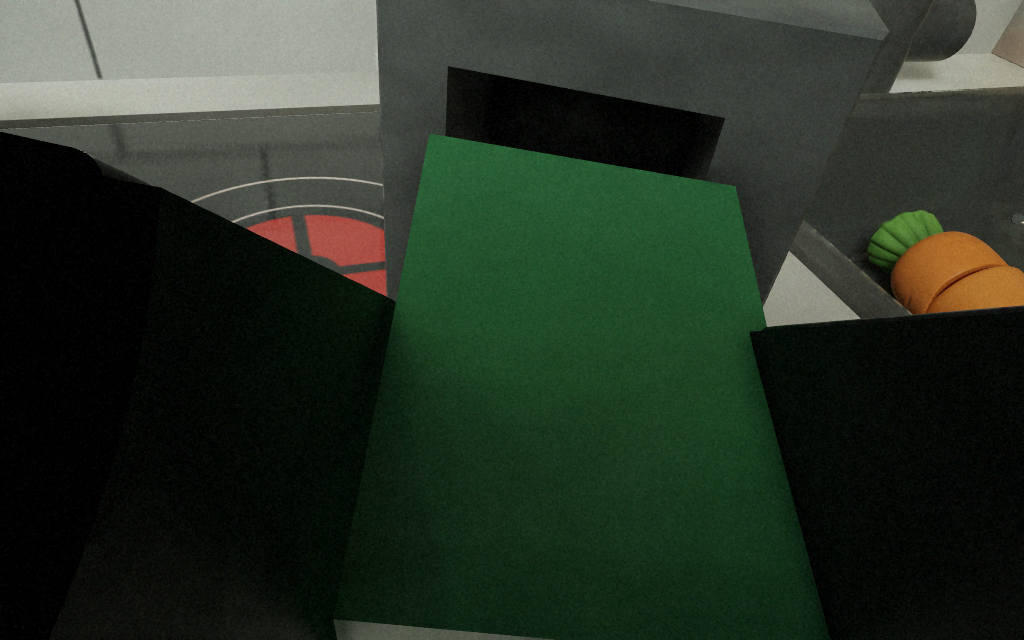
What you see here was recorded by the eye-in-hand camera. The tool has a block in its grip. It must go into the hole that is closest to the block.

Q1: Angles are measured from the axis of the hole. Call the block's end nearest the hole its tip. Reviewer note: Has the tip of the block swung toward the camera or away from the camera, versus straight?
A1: The tip has swung 11° toward the camera.
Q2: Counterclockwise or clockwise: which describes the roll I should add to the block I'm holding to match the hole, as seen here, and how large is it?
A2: Counterclockwise, 6°.
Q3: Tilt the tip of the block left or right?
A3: Right
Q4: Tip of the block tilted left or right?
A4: Left
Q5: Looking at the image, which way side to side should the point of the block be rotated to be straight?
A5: Right
